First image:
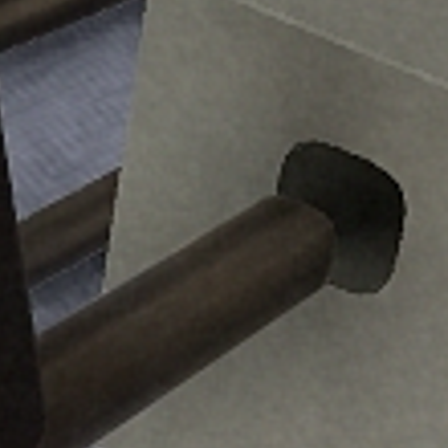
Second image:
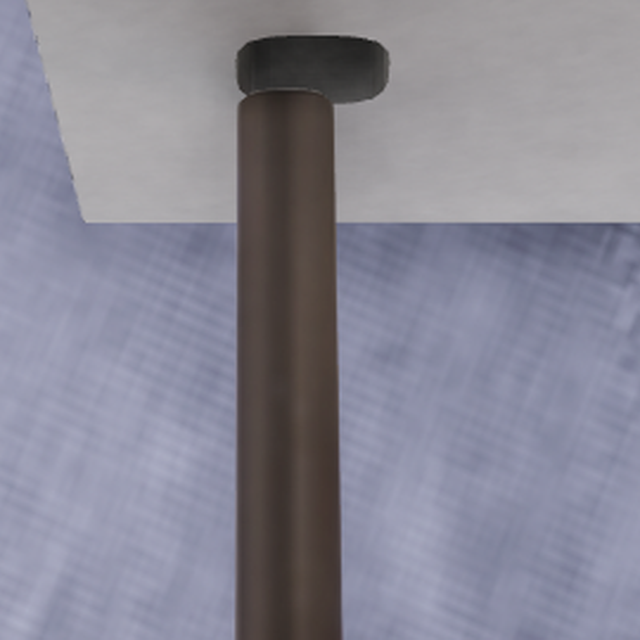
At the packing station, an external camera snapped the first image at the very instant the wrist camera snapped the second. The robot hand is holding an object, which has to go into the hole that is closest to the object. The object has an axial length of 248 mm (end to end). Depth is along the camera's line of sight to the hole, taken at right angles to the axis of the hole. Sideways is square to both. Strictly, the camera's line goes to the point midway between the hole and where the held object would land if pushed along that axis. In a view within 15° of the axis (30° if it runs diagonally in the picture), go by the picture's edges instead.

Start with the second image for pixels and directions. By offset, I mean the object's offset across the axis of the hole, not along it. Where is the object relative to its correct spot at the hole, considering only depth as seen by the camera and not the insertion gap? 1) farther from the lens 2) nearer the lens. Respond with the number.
1

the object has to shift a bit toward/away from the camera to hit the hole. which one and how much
toward, 1.9 mm

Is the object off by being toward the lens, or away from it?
Away from the lens, 1.9 mm.

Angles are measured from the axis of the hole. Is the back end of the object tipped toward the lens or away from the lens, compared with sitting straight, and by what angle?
Away from the lens, 4°

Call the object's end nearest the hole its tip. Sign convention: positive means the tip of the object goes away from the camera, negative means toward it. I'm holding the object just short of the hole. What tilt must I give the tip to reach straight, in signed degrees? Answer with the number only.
4

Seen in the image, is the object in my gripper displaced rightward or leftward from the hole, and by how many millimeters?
Leftward, 1.8 mm
